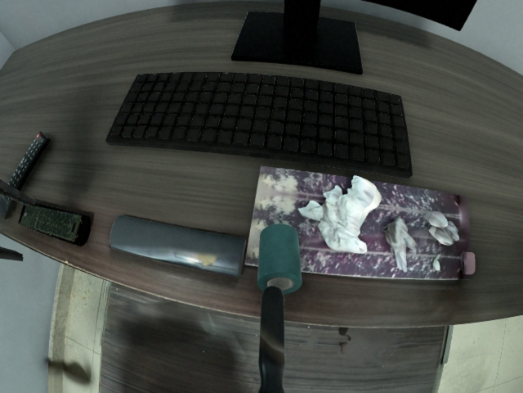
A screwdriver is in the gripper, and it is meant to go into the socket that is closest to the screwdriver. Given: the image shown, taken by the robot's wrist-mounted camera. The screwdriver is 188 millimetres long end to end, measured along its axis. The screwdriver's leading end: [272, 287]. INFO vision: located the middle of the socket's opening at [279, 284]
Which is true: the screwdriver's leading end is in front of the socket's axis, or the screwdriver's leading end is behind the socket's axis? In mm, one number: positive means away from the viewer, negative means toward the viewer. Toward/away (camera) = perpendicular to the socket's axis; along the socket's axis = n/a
-0.5
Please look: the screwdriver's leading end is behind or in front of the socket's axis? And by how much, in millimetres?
0.5 mm in front
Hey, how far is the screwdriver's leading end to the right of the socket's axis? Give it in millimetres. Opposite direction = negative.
-5.6
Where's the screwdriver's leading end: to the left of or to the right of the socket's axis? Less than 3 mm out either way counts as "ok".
left
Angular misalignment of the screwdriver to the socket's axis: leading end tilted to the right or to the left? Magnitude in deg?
0°
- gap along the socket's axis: 3.2 mm
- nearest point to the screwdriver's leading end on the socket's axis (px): [279, 287]
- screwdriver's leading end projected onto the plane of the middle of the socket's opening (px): [272, 283]
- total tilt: 0°
